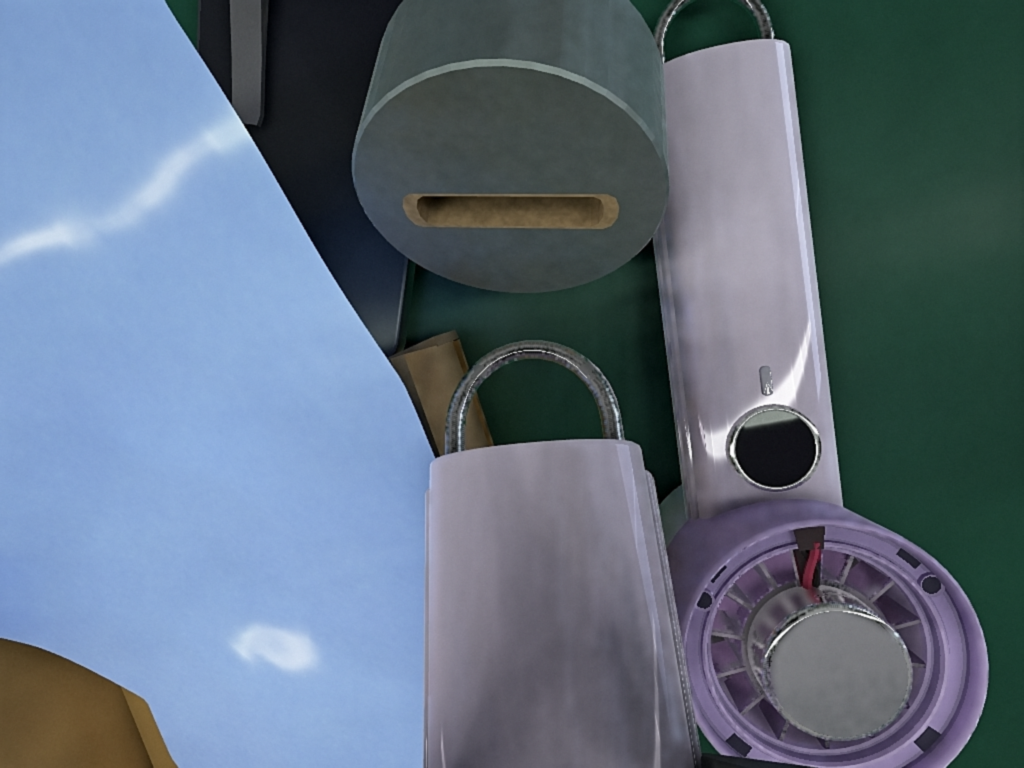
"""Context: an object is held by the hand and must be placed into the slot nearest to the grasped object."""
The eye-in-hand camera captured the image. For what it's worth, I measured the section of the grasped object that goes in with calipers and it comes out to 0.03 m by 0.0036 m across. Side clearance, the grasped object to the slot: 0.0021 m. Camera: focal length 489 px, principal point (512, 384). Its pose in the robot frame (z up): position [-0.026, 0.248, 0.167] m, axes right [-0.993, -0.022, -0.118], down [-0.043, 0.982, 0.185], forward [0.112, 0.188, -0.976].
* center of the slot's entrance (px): (508, 211)
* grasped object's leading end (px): (525, 341)
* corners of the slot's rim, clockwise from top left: (412, 196), (605, 196), (601, 226), (423, 224)
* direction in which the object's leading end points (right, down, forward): [-0.06, -0.92, 0.39]
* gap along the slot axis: 19.6 mm
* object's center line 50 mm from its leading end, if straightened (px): (501, 630)
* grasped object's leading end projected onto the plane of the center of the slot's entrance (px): (531, 256)
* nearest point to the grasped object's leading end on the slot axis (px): (499, 304)
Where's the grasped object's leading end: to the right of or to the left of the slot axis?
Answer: right
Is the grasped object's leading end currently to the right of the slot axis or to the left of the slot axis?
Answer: right
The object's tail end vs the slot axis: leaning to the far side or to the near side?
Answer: near side
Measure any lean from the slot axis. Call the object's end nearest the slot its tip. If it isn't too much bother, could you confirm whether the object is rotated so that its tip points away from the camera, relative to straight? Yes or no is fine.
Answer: Yes
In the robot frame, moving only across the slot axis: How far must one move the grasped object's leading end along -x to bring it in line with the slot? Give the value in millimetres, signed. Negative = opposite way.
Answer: -3.5
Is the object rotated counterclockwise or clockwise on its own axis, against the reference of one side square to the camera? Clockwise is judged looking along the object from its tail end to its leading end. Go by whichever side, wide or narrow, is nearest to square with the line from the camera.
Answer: counterclockwise
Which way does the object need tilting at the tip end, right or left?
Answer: Right
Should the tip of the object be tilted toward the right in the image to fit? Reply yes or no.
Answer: yes
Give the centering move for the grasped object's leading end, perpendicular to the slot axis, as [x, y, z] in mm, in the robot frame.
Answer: [3.5, -7.2, 11.3]
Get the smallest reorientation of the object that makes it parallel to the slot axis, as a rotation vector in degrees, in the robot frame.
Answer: [-1, 5, -7]
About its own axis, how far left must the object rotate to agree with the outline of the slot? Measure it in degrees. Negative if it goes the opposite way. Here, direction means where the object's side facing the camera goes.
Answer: -1
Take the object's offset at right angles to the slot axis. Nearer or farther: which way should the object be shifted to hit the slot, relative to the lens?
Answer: Nearer
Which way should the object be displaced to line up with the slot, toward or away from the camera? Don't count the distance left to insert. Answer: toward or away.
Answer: toward
